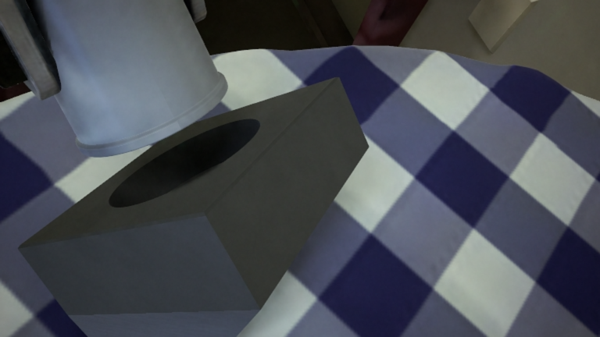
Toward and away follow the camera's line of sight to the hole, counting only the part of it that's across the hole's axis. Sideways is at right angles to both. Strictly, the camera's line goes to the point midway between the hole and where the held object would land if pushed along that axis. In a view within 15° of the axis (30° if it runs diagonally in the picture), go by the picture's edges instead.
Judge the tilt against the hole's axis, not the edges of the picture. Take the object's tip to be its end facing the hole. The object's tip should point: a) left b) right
b

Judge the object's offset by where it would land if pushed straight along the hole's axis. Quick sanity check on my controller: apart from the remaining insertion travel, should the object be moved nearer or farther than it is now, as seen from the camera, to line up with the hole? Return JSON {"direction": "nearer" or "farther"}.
{"direction": "nearer"}

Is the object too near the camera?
No

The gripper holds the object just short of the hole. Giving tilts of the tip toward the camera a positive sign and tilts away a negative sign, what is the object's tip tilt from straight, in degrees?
-9.4°

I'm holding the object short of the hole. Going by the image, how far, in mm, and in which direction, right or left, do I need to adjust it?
1.0 mm, right
